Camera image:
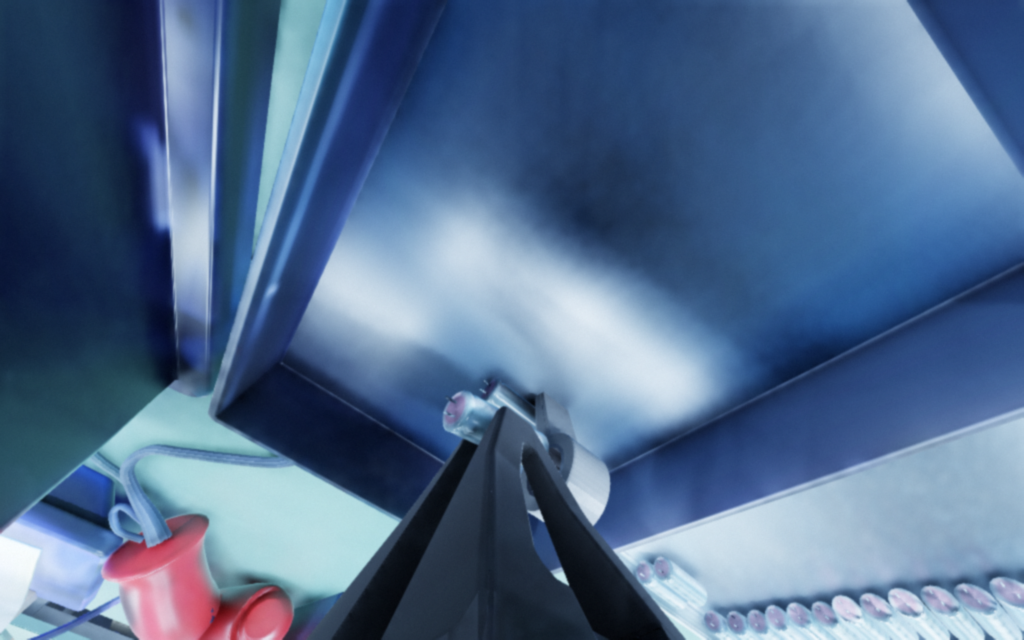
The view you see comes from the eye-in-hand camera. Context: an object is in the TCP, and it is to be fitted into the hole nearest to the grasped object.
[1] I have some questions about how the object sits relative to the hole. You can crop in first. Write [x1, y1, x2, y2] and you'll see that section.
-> [430, 350, 590, 510]
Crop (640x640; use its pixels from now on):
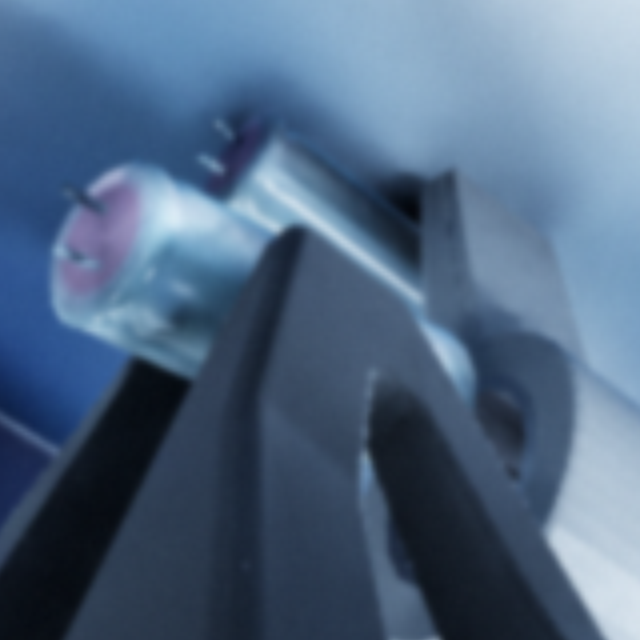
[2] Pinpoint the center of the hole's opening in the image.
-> (459, 476)
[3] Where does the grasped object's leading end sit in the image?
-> (423, 404)
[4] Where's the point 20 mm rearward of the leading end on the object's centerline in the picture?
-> (278, 329)
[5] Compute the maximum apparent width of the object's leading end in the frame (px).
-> 151
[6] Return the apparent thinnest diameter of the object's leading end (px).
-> 105
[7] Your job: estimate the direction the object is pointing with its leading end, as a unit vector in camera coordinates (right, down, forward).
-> [0.66, 0.53, 0.53]
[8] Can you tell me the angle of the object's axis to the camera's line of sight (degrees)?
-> 43
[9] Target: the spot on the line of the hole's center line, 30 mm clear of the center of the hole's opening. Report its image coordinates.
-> (198, 294)
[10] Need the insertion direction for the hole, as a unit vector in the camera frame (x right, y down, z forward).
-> [0.75, 0.62, 0.23]
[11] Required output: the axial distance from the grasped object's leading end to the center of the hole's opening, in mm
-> 3
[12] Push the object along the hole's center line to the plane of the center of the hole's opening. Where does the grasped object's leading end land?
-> (445, 419)
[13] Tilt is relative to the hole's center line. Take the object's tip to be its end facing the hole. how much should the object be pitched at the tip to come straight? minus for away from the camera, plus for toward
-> +18°
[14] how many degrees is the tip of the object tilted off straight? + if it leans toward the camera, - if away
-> -18°
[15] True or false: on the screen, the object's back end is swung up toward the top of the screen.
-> False
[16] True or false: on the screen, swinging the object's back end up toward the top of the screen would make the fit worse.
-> False
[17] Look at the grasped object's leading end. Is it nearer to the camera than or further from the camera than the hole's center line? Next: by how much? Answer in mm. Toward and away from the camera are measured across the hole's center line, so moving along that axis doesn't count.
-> 7 mm further
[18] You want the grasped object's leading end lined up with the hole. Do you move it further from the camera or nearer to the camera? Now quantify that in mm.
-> 7 mm nearer
